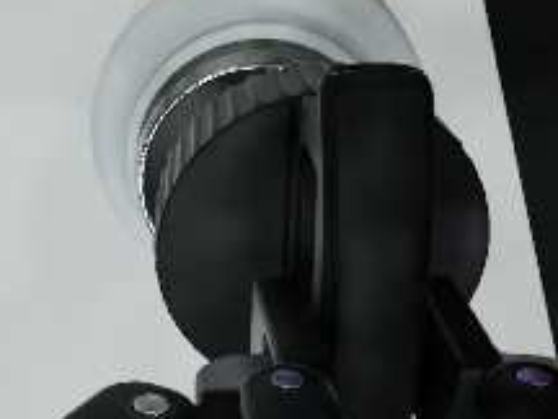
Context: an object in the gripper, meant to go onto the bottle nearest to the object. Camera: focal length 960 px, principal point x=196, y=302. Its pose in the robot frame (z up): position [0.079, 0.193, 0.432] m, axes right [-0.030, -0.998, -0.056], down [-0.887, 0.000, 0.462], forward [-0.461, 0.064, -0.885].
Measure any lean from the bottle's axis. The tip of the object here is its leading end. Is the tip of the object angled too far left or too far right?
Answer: Too far left
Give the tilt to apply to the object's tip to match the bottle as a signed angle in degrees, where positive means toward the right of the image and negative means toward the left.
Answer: +5.5°
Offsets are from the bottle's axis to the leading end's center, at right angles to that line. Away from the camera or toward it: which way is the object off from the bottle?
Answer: away
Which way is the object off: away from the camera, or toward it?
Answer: away
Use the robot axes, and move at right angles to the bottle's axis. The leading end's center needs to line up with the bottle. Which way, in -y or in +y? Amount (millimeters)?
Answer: +y, 10.7 mm
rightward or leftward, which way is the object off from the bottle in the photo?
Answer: rightward
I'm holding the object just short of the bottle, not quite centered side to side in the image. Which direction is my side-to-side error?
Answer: Rightward.
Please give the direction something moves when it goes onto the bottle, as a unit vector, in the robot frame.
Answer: [0.00, 0.00, -1.00]
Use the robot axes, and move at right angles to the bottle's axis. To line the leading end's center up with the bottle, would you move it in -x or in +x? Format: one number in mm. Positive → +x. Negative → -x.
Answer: +2.7
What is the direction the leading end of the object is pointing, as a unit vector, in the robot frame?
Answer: [0.03, 0.10, -0.99]
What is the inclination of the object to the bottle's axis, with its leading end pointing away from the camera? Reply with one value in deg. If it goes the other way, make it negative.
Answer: -2.3
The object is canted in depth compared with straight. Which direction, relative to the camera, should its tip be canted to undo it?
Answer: Away from the camera
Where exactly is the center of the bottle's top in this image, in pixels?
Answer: x=259, y=185
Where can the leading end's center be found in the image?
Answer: x=307, y=211
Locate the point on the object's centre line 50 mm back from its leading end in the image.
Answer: x=348, y=325
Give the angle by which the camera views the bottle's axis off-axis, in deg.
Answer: 20.6°
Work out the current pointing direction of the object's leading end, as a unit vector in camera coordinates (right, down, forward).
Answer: [-0.04, -0.49, 0.87]
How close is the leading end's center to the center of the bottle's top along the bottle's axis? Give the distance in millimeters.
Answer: 9.2 mm
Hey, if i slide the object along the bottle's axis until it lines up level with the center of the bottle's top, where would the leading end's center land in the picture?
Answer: x=305, y=196
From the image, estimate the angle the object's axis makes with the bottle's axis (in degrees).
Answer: 6.0°
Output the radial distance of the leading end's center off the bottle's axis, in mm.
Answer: 11.0 mm
